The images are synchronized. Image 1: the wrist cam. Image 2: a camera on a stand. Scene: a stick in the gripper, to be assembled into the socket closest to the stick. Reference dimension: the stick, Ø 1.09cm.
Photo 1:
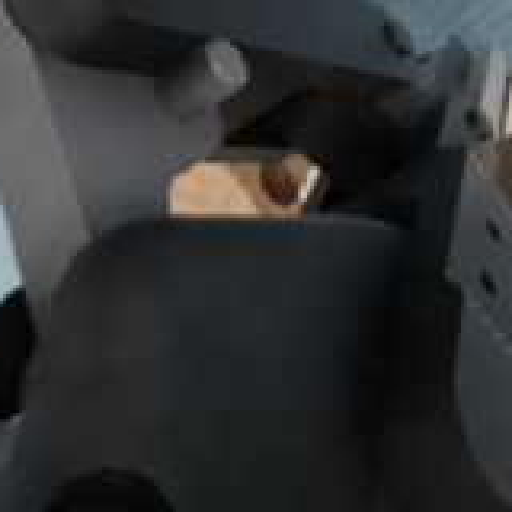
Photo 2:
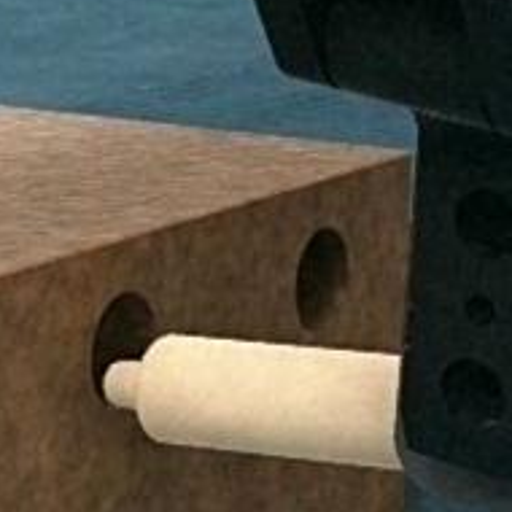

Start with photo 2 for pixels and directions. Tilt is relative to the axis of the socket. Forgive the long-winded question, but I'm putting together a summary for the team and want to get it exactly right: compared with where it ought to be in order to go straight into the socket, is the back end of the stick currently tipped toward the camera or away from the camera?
Toward
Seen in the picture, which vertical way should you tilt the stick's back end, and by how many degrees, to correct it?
Down, 2.8°
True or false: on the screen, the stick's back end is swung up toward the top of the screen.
True
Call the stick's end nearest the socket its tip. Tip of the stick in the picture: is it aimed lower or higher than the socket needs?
lower
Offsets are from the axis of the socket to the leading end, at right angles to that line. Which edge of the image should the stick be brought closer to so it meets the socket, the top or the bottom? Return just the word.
top
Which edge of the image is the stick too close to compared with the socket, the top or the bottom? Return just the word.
bottom
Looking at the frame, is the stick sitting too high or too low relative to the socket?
Too low
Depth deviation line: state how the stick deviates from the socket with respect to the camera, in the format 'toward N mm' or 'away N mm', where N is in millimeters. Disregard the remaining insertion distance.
toward 5.5 mm
